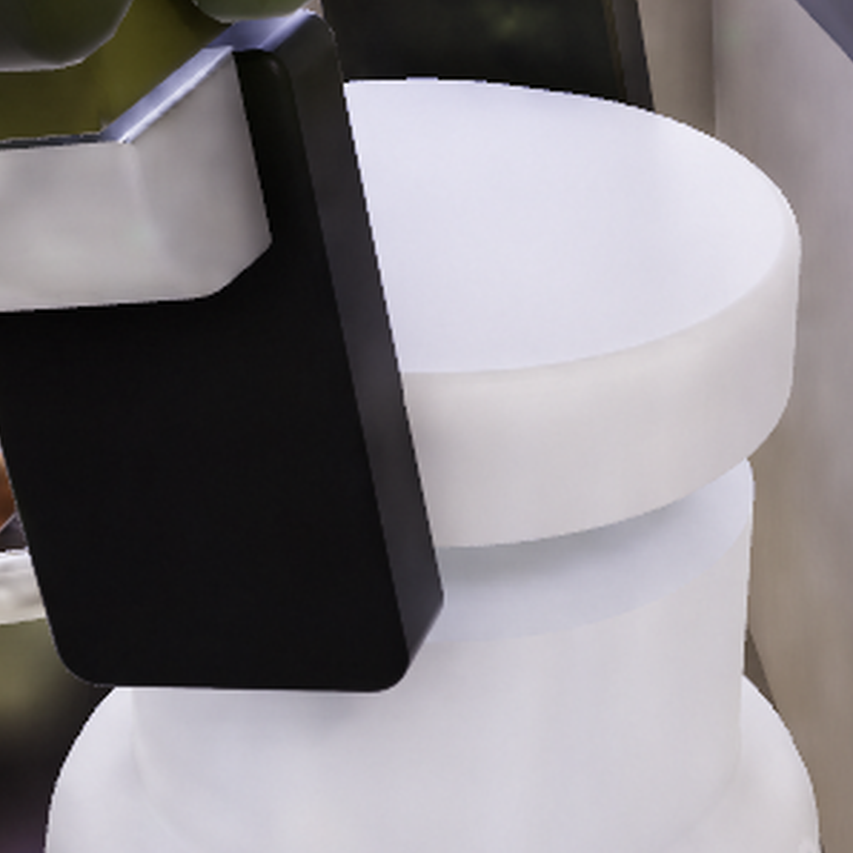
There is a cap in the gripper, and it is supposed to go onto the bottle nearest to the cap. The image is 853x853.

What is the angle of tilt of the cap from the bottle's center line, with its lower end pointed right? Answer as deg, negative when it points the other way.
0
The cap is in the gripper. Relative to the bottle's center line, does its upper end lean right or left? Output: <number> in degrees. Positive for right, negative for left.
0
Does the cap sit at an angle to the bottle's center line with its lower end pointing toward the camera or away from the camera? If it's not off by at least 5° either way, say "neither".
neither
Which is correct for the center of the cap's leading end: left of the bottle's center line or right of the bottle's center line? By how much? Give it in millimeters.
0.8 mm left
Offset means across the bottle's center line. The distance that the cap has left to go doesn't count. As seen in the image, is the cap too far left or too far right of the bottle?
Too far left
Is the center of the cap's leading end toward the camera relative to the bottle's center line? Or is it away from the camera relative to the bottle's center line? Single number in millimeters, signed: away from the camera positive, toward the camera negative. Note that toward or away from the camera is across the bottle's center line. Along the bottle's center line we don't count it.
1.5
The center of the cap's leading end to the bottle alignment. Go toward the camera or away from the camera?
toward
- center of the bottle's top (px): [441, 466]
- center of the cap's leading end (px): [430, 356]
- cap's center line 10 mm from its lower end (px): [431, 215]
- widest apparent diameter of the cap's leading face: 733 px
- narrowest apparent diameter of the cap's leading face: 340 px
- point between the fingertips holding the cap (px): [417, 465]
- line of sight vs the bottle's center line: 61°
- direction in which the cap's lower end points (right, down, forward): [-0.04, 0.93, 0.37]
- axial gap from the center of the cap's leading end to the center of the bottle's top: 7.3 mm
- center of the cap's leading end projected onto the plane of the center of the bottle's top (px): [429, 455]
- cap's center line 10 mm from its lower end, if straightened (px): [431, 214]
